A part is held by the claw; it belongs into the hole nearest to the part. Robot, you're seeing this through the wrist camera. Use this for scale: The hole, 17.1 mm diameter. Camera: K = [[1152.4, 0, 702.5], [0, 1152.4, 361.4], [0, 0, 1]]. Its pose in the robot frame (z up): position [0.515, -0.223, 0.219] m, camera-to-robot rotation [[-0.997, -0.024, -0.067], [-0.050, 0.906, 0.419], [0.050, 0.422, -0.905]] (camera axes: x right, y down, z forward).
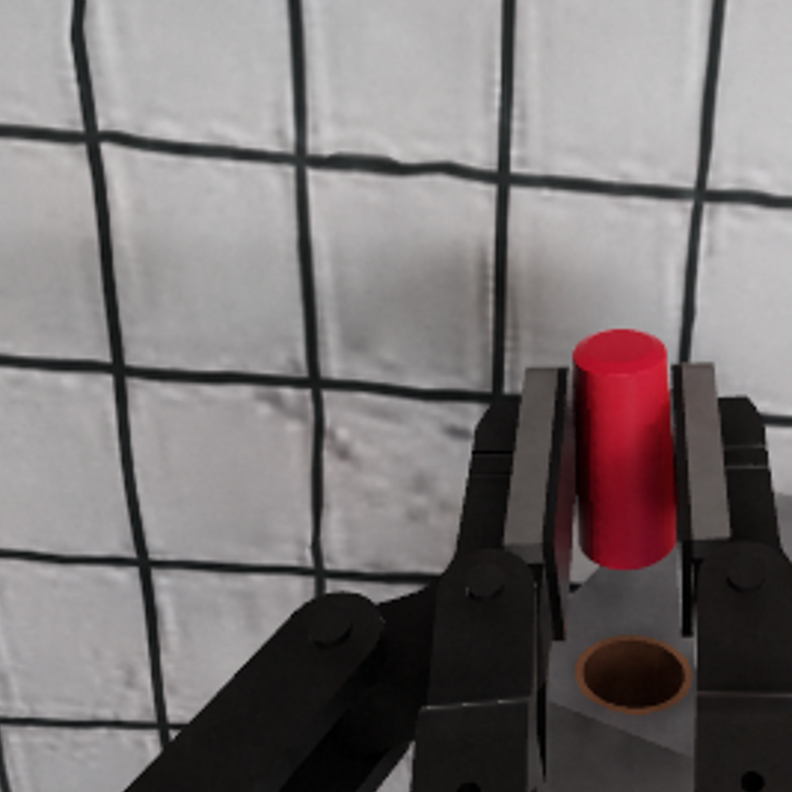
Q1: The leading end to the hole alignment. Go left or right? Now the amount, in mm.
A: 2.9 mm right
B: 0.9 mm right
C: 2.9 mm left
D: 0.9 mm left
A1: A
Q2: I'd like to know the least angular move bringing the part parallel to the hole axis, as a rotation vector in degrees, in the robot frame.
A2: [6, 0, -6]
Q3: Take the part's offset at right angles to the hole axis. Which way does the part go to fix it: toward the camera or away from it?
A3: Toward the camera, 5.5 mm.
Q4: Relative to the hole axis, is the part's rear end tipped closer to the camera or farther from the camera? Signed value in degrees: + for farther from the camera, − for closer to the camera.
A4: -6
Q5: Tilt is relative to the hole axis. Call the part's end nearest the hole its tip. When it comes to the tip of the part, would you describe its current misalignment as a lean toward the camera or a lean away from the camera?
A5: Away
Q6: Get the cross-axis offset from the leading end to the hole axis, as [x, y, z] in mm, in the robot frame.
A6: [-2.6, 0.1, 5.7]
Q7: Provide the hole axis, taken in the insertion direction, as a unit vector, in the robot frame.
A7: [0.04, 1.00, 0.00]
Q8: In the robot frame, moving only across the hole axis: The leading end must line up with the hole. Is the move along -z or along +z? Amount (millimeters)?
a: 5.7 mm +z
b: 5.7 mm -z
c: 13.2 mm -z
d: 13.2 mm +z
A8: a
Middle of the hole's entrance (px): (633, 672)
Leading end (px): (627, 538)
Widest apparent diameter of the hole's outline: 102 px
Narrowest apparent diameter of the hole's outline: 67 px
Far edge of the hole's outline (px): (636, 640)
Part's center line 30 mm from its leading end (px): (621, 384)
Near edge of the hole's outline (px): (631, 708)
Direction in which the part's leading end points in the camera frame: [0.00, 0.86, 0.52]
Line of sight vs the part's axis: 50°
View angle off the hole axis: 50°
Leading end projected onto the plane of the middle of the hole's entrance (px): (618, 650)
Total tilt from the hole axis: 8°
